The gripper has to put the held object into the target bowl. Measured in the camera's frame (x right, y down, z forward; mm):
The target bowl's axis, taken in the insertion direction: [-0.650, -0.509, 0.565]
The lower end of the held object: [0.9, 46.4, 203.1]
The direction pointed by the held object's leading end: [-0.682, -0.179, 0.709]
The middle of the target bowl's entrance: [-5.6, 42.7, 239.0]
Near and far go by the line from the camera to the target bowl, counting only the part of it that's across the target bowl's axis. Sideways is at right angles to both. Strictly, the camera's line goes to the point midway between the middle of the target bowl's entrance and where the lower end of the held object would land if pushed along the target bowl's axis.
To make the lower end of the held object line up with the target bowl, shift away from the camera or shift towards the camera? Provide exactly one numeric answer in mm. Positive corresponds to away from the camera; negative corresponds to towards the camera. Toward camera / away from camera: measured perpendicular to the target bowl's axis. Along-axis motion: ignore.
25

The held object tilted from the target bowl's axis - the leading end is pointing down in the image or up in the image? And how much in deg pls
Down, 14 deg

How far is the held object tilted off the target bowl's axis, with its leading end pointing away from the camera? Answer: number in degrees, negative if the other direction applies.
16
